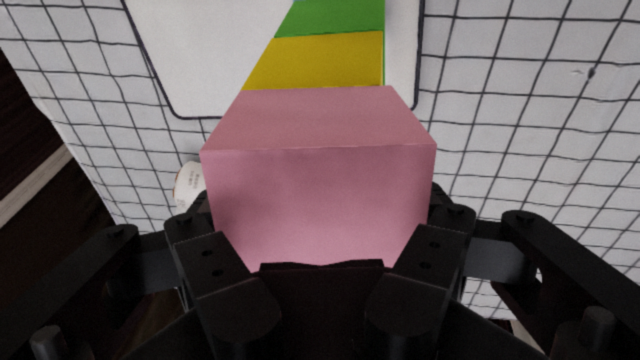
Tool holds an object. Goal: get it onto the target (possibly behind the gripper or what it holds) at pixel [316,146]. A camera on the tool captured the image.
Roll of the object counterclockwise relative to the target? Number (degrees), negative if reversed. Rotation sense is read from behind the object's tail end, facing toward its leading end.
-4.3

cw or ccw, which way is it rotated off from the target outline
cw

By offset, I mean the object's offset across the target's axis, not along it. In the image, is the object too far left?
No

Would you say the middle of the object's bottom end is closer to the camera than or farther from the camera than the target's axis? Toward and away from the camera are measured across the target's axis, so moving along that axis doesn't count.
closer

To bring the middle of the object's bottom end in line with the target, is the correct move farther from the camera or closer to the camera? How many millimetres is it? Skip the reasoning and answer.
6.4 mm farther

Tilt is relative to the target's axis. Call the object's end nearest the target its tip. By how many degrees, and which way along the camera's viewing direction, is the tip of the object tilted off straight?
15.8° away from the camera

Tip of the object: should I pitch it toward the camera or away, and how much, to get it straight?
Toward, 15.8°
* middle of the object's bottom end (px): [318, 156]
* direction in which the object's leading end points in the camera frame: [-0.02, -0.47, 0.88]
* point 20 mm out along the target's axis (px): [310, 170]
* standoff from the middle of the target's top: 16.0 mm
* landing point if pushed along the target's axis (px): [322, 138]
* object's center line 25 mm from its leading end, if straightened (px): [310, 191]
